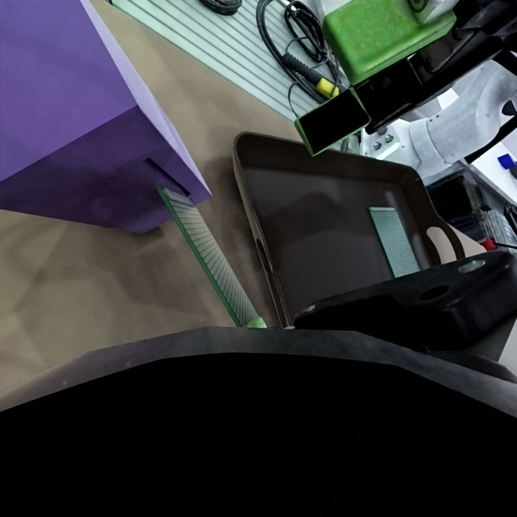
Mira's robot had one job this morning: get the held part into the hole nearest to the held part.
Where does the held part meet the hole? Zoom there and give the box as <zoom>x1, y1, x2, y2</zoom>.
<zoom>50, 60, 320, 330</zoom>
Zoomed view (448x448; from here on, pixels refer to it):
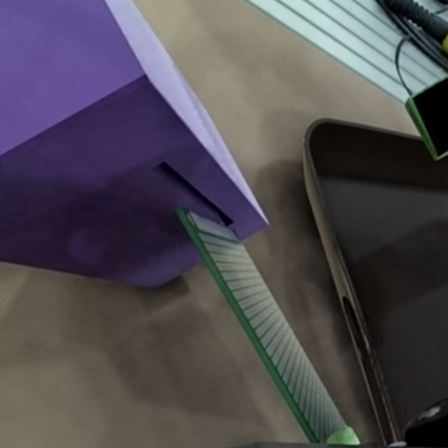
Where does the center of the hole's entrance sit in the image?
(202, 202)
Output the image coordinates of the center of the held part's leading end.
(211, 221)
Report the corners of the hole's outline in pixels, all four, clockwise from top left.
(150, 169), (164, 161), (234, 222), (225, 227)
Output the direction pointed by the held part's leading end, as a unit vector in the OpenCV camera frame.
[-0.49, -0.87, -0.11]
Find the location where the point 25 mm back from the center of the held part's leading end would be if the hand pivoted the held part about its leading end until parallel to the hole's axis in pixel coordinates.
(253, 297)
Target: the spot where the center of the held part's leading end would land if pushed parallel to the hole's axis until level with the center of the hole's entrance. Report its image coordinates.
(197, 197)
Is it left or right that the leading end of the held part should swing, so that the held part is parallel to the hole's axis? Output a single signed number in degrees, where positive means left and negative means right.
-1
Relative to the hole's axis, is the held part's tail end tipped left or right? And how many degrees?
right, 1°
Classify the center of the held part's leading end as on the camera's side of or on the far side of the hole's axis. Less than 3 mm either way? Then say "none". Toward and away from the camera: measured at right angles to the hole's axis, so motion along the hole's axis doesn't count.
camera's side
